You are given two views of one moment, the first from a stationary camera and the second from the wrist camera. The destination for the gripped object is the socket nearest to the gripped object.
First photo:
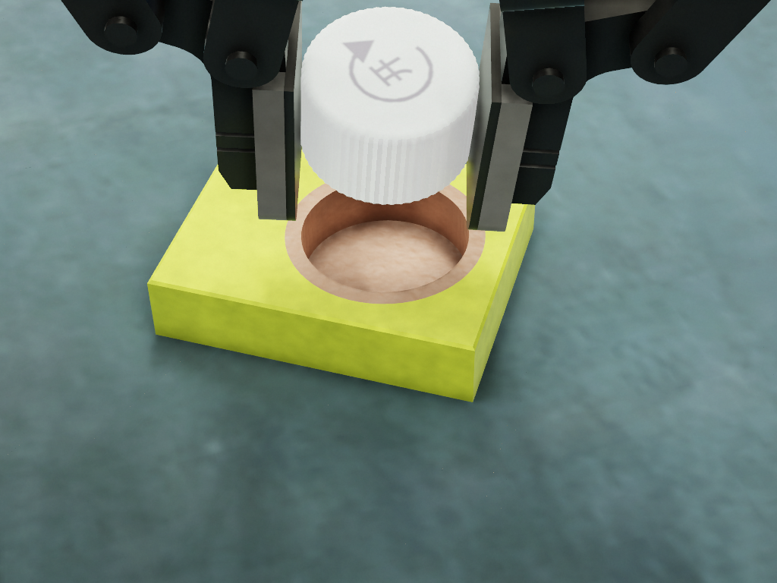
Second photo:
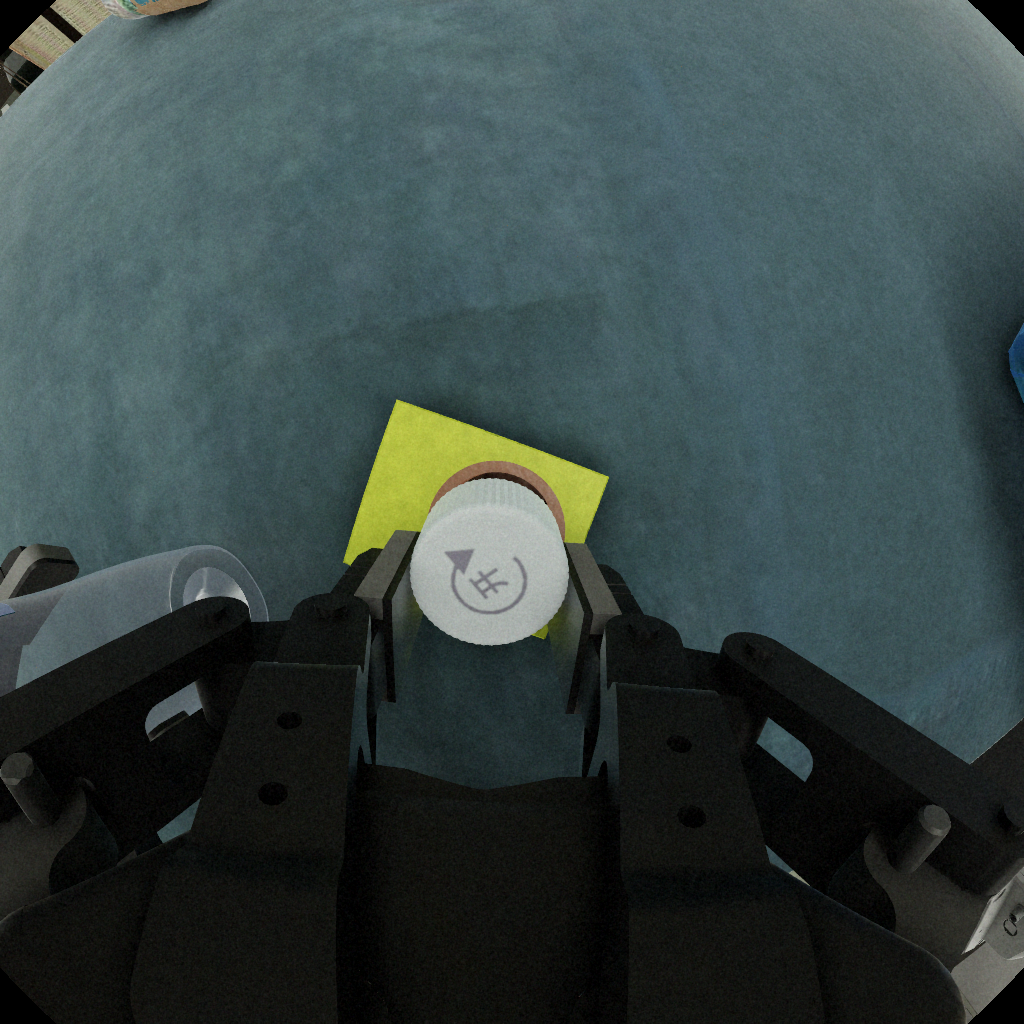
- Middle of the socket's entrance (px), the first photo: (385, 233)
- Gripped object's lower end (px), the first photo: (386, 136)
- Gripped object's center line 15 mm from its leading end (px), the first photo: (390, 82)
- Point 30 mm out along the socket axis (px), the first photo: (382, 110)
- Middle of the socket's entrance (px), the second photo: (495, 530)
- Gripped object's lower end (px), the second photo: (490, 545)
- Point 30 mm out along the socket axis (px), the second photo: (486, 549)
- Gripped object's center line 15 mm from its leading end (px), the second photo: (489, 573)
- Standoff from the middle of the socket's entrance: 24 mm
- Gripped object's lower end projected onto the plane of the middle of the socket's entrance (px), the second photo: (497, 531)
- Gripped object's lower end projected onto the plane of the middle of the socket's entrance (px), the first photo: (387, 233)
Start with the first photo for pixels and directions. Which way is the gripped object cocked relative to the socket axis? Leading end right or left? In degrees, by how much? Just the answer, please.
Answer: Left, 3°
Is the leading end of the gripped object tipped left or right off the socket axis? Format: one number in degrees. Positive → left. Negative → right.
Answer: +3
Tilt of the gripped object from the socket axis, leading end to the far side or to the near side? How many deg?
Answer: Far side, 13°
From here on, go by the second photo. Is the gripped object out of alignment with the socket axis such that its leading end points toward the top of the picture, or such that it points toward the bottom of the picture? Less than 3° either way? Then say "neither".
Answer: Up
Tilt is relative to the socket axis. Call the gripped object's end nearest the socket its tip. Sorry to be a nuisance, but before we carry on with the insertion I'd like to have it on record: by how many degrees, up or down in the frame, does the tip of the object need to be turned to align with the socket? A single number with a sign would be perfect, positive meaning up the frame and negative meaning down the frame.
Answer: -13°
